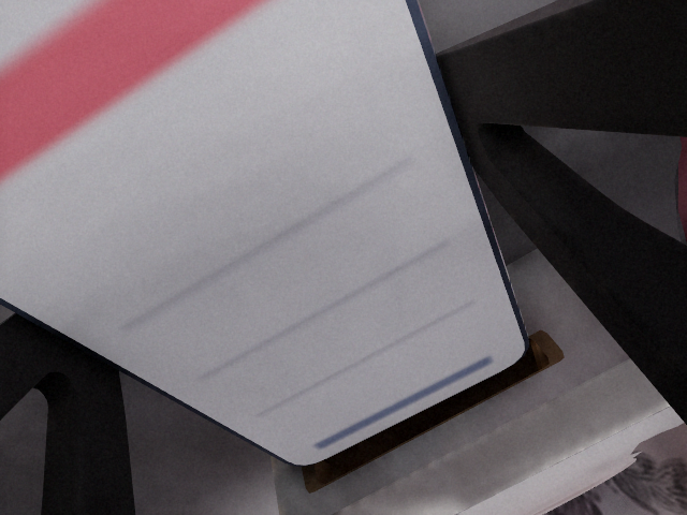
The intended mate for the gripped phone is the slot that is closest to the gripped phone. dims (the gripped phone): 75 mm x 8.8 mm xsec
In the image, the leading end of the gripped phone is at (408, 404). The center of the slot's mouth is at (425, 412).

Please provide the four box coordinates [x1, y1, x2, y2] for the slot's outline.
[311, 336, 552, 487]
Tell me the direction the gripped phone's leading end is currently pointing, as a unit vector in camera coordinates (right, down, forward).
[0.45, 0.62, 0.64]
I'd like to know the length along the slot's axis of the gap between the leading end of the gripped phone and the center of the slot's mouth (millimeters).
5.4
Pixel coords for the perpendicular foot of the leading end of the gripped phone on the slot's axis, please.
(419, 405)
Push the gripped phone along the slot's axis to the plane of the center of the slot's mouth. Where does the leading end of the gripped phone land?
(414, 411)
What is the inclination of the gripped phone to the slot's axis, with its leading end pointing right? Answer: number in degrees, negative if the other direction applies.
1
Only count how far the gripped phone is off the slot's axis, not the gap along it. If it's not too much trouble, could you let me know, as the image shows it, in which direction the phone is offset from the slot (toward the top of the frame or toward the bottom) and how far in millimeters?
Toward the top of the frame, 0.8 mm
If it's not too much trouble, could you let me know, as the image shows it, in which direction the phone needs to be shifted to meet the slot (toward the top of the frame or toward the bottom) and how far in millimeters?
Toward the bottom of the frame, 0.8 mm
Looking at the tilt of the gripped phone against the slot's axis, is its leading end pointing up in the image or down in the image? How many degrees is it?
1° down
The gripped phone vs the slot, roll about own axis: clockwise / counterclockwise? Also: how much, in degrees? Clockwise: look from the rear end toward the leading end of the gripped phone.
2° clockwise
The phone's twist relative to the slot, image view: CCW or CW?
CW
